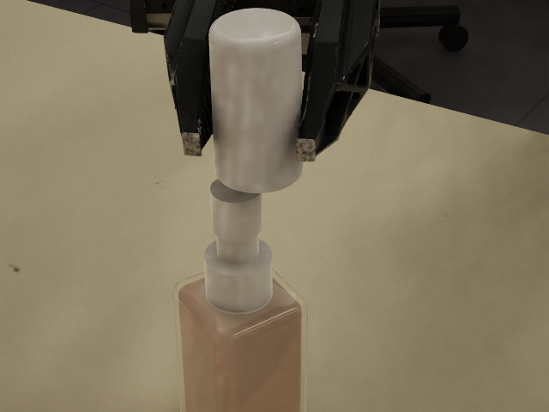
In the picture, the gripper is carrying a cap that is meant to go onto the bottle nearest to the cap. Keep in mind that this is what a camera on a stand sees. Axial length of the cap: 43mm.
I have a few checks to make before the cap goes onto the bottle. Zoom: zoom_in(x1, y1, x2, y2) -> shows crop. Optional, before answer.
zoom_in(60, 0, 390, 330)
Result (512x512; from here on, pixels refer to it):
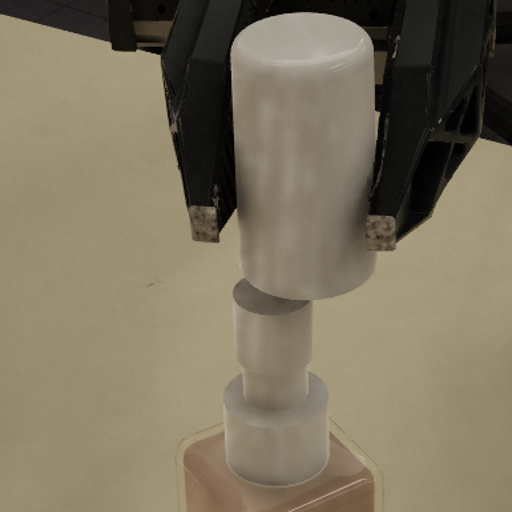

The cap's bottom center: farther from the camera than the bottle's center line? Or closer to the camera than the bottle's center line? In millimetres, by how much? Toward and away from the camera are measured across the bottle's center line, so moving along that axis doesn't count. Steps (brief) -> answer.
Bottom at (308, 262), bottle at (272, 288)
Gap along the axis ≈ 7.5 mm
Pushed straight on, it lands at (309, 298)
Its miss has a component of 10.9 px closer to the camera
Scale that way ≈ 3.15 px/mm
Offset = 10.9 / 3.15 = 3.5 mm
=> closer, 3.5 mm

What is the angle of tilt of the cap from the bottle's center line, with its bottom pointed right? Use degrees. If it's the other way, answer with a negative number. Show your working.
Bottom at (308, 262)
30 mm back along its center line: (303, 108)
If it were straight, that would be at (306, 108)
The difference has a component of 2.6 px left
At about 6.09 px/mm, that's 2.6 / 6.09 = 0.4 mm
Its rear end leans asin(0.4 / 30) = 1° that way, so its bottom points right
=> 1
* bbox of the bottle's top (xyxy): [232, 266, 313, 311]
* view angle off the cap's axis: 58°
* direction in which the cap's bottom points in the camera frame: [0.02, 0.83, 0.56]
